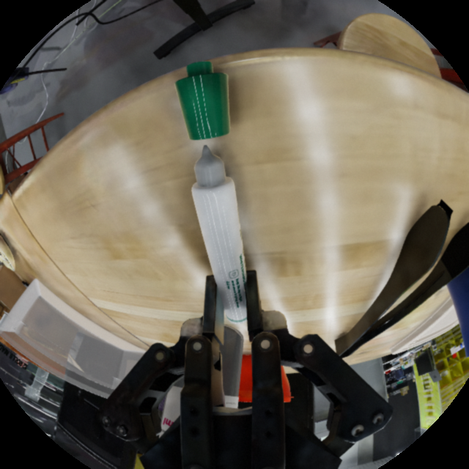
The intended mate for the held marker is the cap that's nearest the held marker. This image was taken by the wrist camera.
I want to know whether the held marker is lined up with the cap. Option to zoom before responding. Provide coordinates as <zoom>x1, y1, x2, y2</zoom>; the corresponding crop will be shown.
<zoom>150, 120, 280, 250</zoom>
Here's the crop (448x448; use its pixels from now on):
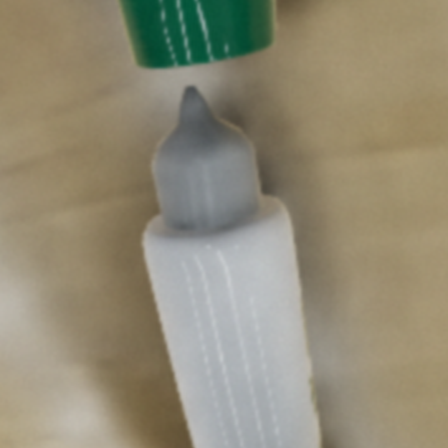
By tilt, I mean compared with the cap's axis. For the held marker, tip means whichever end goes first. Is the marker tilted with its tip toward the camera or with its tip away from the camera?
It's tilted 6.7° with its tip away from the camera.
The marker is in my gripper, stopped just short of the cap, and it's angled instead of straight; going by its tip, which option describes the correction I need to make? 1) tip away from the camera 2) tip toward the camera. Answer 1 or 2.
2
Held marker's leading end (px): (189,86)
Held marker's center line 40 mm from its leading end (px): (247,391)
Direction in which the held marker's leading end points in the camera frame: [-0.13, -0.83, -0.54]
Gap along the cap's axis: 3.9 mm
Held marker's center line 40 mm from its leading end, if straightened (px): (242,372)
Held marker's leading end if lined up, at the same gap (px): (210,85)
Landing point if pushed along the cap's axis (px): (184,52)
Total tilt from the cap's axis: 6.7 deg
